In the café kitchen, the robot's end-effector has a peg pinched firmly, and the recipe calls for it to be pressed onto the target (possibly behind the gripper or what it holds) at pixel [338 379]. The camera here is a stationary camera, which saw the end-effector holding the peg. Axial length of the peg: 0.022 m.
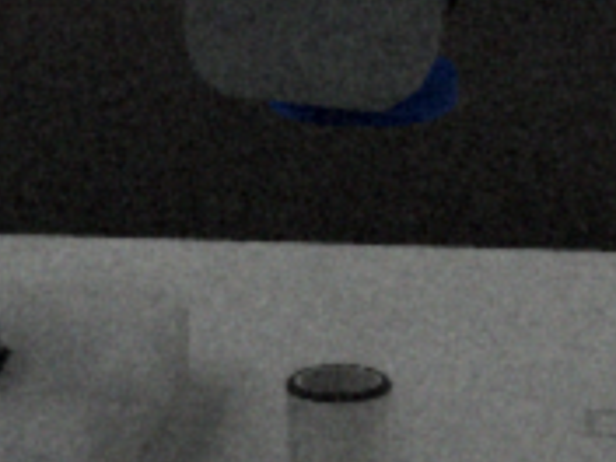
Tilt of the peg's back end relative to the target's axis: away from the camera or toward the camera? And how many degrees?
away, 1 degree
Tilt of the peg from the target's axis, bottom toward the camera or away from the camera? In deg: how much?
toward, 1 degree
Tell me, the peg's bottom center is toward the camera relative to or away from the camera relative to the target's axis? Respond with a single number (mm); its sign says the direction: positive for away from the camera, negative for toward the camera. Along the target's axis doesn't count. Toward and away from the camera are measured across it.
-2.4
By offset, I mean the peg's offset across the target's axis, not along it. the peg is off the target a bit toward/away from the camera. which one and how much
toward, 2.4 mm
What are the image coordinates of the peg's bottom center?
(362, 107)
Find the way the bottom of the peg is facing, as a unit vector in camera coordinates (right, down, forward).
[0.00, 0.98, 0.19]
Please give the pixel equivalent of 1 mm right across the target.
12.6
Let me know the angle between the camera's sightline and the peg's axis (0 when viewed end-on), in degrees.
78 degrees
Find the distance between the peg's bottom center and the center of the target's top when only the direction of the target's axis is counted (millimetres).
22.6 mm
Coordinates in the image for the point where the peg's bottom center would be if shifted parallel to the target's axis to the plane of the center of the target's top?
(362, 389)
